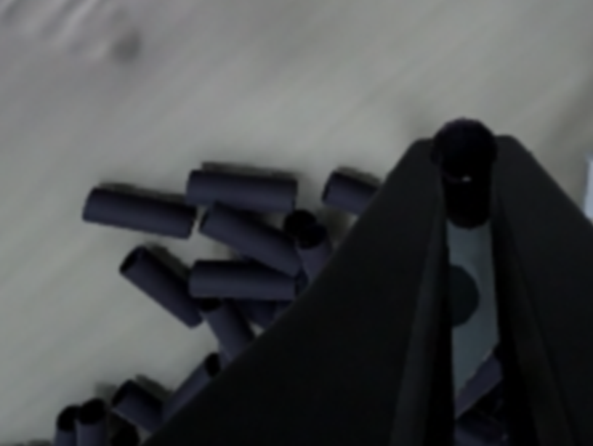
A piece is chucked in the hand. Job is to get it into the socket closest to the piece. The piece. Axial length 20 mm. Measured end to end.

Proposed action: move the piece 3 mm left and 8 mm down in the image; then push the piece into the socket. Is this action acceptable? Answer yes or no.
Yes. It's already straight, so go ahead.
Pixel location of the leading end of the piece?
[467, 200]
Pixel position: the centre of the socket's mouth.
[445, 289]
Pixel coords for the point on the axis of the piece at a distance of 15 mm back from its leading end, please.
[465, 165]
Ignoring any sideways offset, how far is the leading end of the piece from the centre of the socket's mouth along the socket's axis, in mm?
Hard to tell from nearly end-on: probably 0 to 10 mm. A look from the side would help.
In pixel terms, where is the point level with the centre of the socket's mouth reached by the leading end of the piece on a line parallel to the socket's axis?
[467, 214]
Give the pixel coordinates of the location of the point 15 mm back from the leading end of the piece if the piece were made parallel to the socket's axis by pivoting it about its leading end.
[467, 168]
